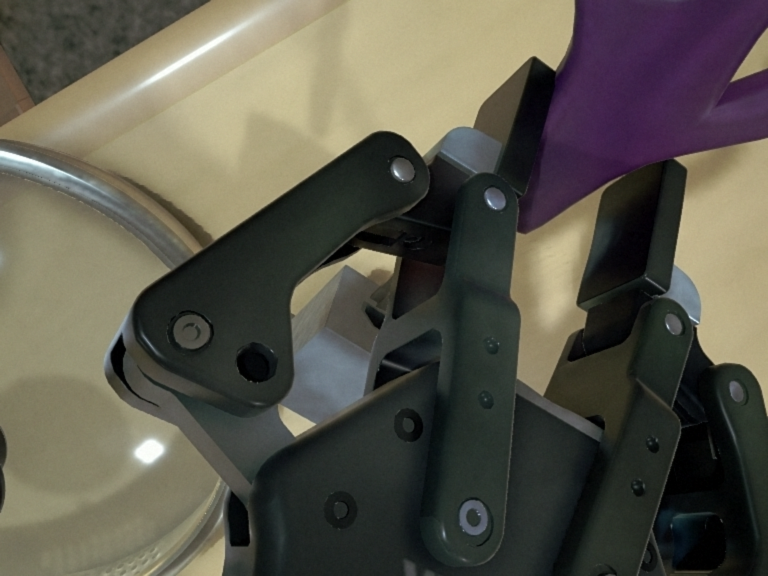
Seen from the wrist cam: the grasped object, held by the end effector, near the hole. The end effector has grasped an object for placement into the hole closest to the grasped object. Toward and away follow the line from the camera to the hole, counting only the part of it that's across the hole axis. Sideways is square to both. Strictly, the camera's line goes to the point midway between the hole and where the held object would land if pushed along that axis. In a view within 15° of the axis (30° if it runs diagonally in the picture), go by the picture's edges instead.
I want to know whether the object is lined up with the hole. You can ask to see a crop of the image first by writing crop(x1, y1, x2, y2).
crop(330, 270, 430, 370)
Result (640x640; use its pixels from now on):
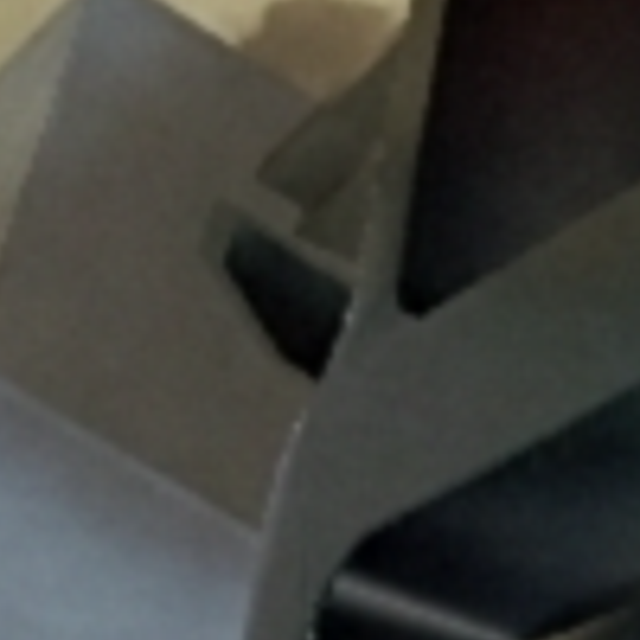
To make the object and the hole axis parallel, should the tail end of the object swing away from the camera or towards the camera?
Away
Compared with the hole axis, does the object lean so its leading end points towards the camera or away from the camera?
Away
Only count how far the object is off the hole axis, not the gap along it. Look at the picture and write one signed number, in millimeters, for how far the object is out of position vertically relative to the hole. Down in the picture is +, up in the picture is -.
-5 mm
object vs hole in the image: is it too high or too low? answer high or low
high
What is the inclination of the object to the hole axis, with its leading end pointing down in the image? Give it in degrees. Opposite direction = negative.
0
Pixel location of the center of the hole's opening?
(336, 336)
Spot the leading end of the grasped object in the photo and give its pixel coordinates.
(321, 228)
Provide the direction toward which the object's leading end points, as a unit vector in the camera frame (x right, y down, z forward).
[-0.47, 0.43, 0.77]
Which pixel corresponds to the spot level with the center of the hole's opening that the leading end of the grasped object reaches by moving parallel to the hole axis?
(297, 250)
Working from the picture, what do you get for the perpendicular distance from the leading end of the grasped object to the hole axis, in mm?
5
